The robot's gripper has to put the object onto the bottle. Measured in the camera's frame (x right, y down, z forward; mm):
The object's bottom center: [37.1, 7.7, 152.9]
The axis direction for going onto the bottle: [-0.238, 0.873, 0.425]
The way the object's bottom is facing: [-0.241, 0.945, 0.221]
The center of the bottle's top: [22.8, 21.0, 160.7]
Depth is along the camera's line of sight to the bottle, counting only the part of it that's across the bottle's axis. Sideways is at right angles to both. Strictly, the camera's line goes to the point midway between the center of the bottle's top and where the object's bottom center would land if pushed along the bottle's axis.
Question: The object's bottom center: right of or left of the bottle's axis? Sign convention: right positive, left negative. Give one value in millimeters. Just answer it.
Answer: 10
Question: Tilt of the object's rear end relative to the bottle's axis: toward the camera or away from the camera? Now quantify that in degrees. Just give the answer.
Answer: away, 12 deg
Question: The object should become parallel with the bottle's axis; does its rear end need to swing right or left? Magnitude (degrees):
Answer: right, 4 deg
